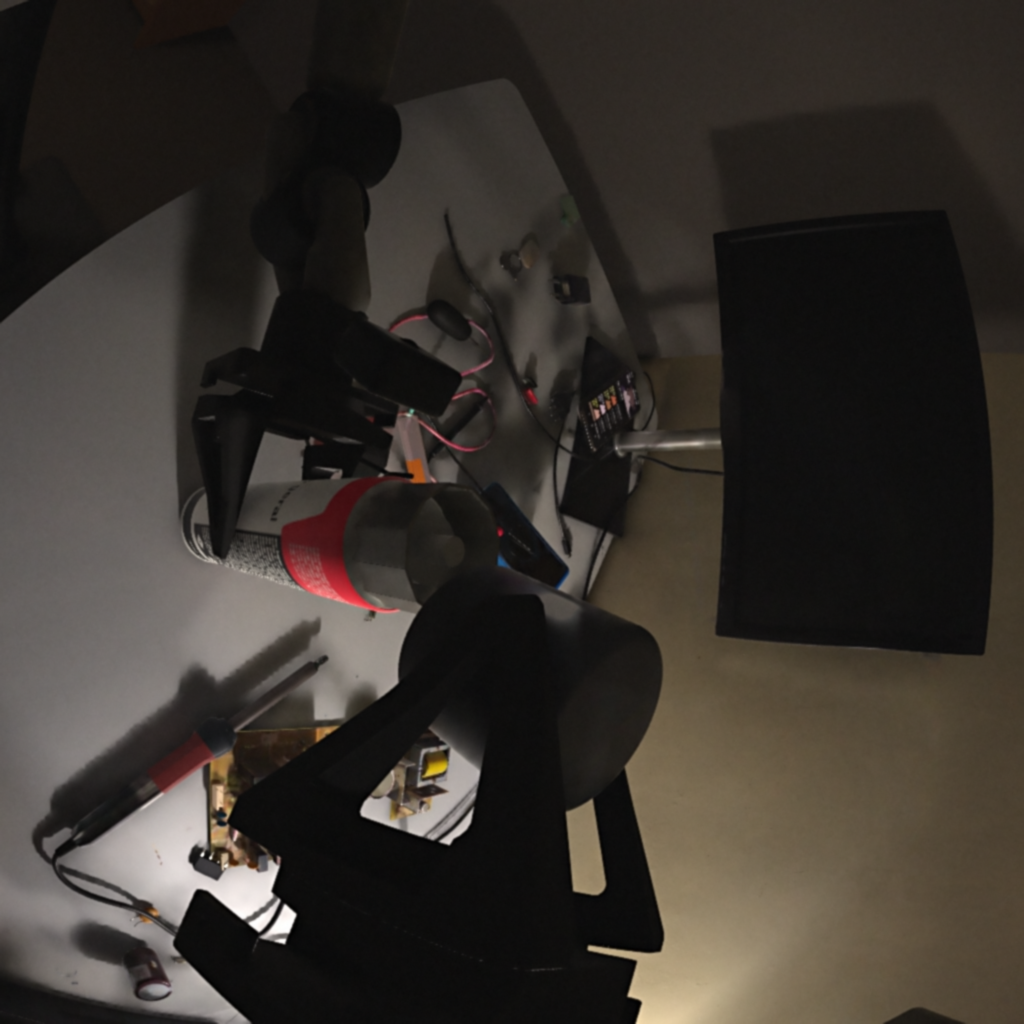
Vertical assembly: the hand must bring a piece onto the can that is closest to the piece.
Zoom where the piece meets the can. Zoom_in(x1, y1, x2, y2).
zoom_in(280, 370, 730, 820)
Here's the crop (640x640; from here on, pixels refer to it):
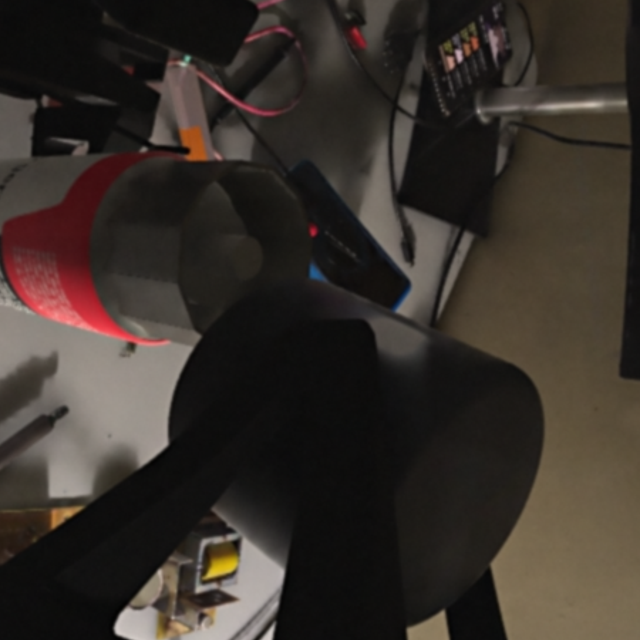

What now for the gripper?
Tilt the piece's back end 13° up in the image and 7° away from the camera, pivoting on its leading end. Shift the piece 30 mm up in the image and 8 mm away from the camera. Then slide it straight on.
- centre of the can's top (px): (251, 258)
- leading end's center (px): (278, 398)
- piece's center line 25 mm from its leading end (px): (360, 450)
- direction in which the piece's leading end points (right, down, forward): [-0.67, -0.21, 0.72]
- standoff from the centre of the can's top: 22 mm
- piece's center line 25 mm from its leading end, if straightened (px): (376, 422)
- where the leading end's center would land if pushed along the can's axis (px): (205, 380)
